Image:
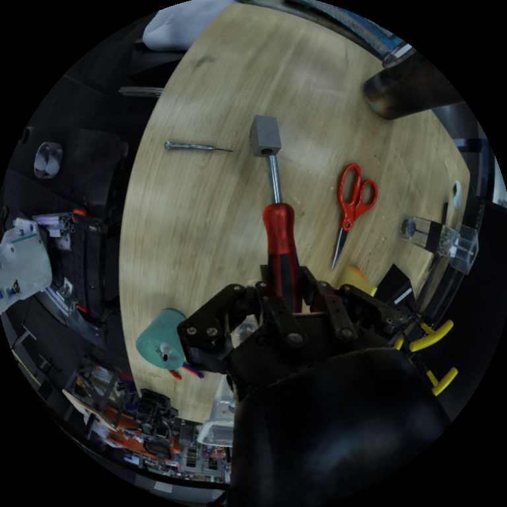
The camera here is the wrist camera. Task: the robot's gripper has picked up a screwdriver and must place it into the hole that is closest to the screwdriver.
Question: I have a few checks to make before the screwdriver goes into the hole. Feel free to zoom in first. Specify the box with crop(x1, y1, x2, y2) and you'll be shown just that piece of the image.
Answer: crop(200, 100, 300, 200)
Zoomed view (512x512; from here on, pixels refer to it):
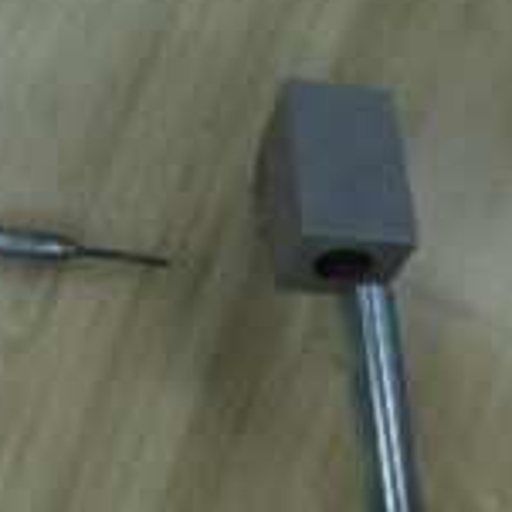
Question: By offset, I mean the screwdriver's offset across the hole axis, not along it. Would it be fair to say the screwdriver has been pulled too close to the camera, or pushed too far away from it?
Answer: pushed
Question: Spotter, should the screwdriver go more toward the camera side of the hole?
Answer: Yes
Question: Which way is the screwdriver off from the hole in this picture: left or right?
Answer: right
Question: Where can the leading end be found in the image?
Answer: (364, 295)
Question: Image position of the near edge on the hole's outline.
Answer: (340, 249)
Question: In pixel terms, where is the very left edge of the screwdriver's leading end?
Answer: (335, 298)
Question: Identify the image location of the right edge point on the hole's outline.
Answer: (374, 262)
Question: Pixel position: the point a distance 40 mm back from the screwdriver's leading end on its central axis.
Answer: (390, 491)
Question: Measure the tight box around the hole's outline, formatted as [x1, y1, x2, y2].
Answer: [311, 248, 374, 280]
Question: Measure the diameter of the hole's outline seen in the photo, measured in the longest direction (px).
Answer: 63 px
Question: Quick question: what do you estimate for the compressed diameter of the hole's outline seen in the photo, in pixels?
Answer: 31 px
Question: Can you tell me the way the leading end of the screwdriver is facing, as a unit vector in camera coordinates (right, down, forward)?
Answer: [-0.09, -0.99, -0.04]
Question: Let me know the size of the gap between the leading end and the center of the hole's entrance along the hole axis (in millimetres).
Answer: 3.4 mm
